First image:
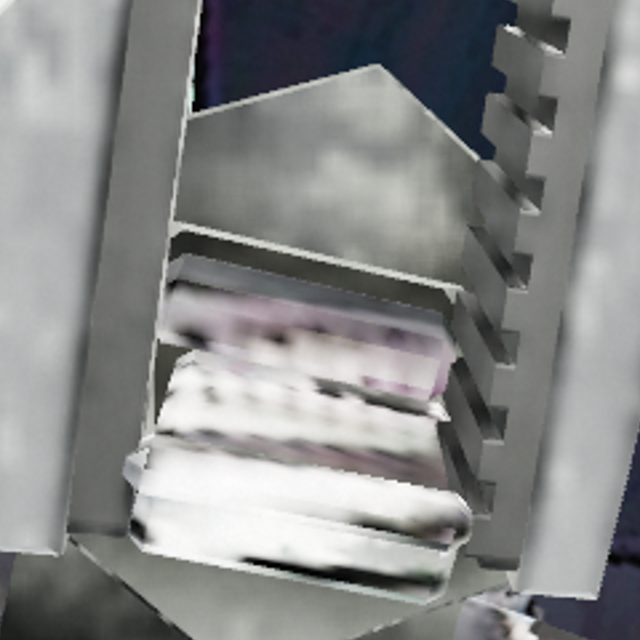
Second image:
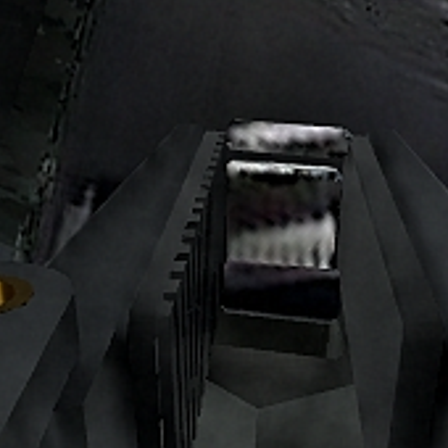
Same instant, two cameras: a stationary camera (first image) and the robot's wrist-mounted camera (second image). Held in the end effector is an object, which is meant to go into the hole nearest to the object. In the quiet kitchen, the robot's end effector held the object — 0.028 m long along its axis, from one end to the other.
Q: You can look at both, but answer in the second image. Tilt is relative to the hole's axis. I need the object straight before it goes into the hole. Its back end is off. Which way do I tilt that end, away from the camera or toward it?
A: Toward the camera.
